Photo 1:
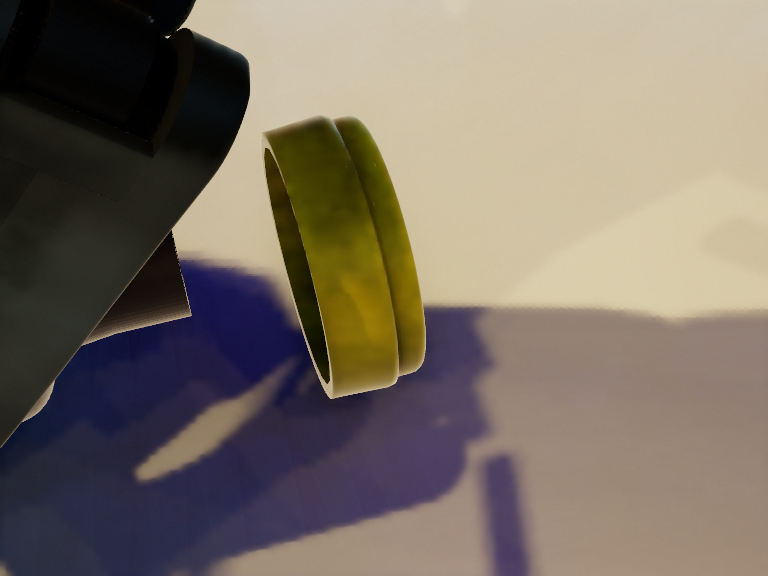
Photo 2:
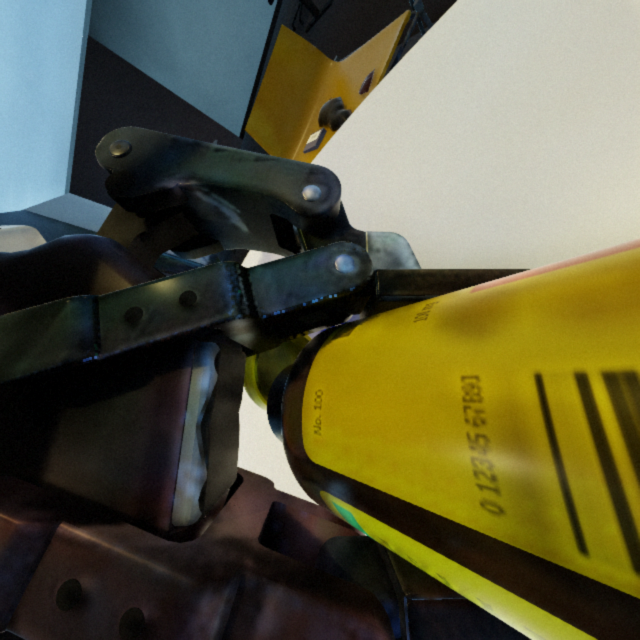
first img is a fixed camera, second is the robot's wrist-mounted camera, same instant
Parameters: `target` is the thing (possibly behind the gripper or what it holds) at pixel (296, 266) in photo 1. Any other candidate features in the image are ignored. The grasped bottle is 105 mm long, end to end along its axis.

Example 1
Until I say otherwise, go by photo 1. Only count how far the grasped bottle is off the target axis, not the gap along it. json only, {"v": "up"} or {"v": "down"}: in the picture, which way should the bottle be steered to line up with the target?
{"v": "down"}

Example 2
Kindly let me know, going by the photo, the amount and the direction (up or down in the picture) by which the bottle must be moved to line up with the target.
Down, 11.8 mm

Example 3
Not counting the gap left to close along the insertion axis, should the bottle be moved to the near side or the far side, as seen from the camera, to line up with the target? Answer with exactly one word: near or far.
near

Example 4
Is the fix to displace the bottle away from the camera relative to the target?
No
